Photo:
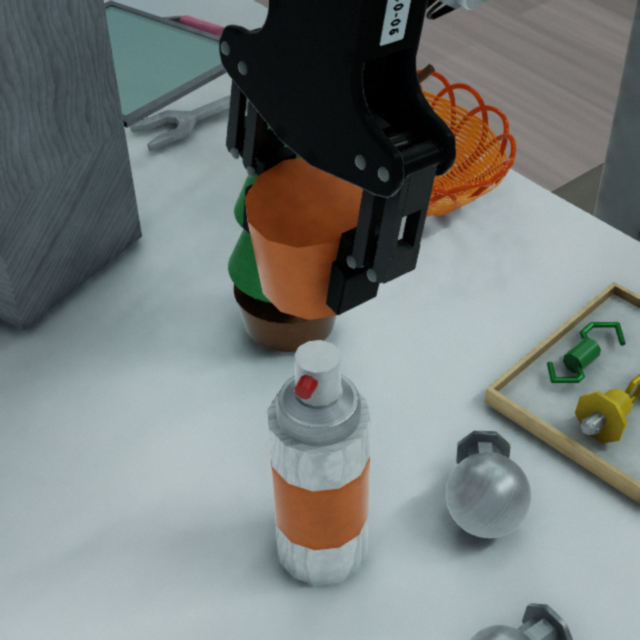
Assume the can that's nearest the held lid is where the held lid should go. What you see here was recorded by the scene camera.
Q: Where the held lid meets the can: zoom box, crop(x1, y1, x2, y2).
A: crop(210, 150, 480, 420)
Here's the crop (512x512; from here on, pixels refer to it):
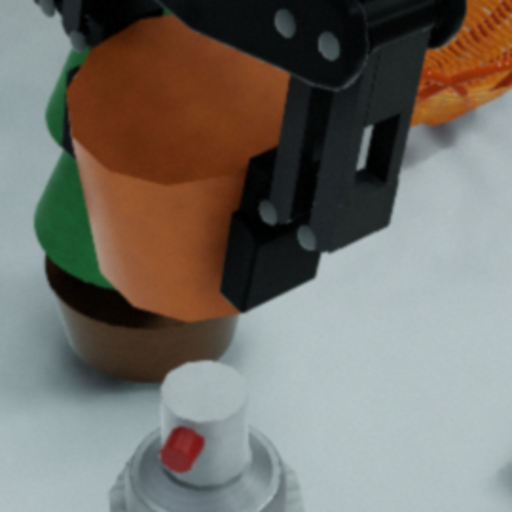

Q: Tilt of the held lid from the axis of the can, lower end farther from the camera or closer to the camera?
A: Farther

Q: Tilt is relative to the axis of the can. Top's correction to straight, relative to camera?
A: 9.9° away from the camera.

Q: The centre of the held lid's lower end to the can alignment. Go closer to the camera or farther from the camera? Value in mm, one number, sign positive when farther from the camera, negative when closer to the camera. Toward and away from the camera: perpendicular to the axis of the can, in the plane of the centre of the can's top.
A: -4.7

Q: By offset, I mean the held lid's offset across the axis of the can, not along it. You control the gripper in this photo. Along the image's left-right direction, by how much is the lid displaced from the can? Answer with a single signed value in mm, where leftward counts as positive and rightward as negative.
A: -0.6 mm

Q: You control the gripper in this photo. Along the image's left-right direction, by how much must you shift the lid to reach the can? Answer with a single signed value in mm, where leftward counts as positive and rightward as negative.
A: +0.6 mm
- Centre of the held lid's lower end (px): [203, 234]
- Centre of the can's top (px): [203, 390]
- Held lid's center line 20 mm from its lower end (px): [193, 167]
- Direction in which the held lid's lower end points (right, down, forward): [0.09, 0.60, 0.80]
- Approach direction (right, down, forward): [0.01, 0.73, 0.68]
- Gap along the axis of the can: 38.5 mm
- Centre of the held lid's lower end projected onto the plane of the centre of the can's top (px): [206, 374]
